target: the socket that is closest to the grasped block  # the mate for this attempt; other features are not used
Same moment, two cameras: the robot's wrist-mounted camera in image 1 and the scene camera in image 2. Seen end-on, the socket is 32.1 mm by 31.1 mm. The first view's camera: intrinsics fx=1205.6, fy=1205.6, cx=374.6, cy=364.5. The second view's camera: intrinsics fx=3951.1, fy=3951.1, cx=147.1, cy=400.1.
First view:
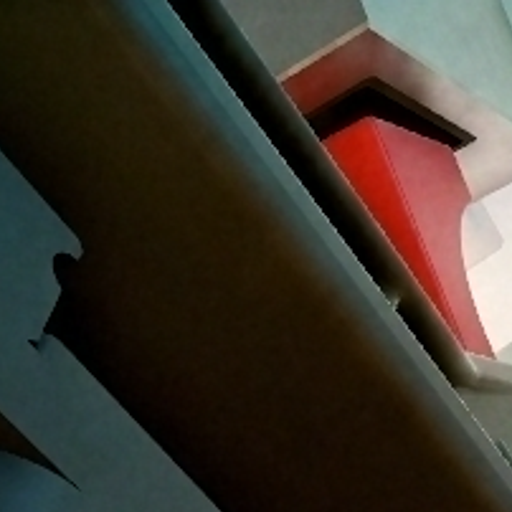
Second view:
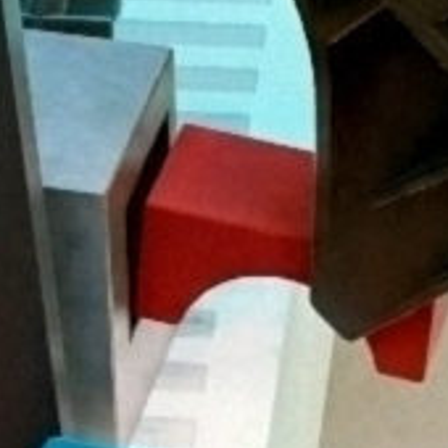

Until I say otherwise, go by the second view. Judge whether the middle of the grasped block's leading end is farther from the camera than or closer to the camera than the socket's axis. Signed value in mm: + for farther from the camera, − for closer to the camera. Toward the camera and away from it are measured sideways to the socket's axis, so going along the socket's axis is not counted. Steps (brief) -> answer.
The second view: leading end at (158, 218), socket at (149, 225)
The first view: leading end at (323, 178), socket at (325, 169)
Let g be the gap along the axis, d the offset away from the second view's camera, and s the offset downward in the second view
s ≈ -1.7 mm
In the second view it looks 1.7 mm out along the axis: 0.97 g + 0.23 d = 1.7
In the first view it looks -0.7 mm across the axis (right is positive): 0.97 d - 0.24 s = -0.7
Solving: g = 2.0 mm, d = -1.1 mm
=> -1.1
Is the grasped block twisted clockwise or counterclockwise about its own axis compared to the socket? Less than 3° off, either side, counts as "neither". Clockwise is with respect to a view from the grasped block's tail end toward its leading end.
neither
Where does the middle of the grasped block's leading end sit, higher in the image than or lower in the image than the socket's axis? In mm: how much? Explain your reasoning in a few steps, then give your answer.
Leading end at (158, 218), socket at (149, 225)
Gap along the axis ≈ 2.0 mm
Pushed straight in, it lands at (148, 217)
Its miss has a component of 8.3 px up in the image
Scale that way ≈ 4.95 px/mm
Offset = 8.3 / 4.95 = 1.7 mm
=> Higher, 1.7 mm
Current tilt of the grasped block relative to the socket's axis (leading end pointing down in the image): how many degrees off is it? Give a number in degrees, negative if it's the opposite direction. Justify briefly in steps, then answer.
Leading end at (158, 218)
30 mm back along its center line: (302, 250)
If it were straight, that would be at (303, 237)
The difference has a component of 13.1 px down in the image
At about 5.0 px/mm, that's 13.1 / 5.0 = 2.6 mm
Its tail end leans asin(2.6 / 30) = 5° that way, so its leading end points up in the image
=> -5
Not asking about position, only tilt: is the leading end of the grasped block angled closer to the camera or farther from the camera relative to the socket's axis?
Closer
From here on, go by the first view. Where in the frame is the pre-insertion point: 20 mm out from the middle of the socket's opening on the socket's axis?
(370, 296)
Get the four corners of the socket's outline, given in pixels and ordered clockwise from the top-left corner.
(173, 199), (367, 85), (465, 141), (292, 235)
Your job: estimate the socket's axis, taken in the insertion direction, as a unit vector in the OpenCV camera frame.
[-0.32, -0.92, 0.24]
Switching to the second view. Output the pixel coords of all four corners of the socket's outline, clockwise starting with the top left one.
(166, 118), (171, 240), (131, 333), (125, 209)
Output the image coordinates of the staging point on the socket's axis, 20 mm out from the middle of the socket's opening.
(245, 238)
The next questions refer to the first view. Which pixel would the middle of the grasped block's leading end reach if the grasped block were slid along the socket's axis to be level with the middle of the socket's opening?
(319, 166)
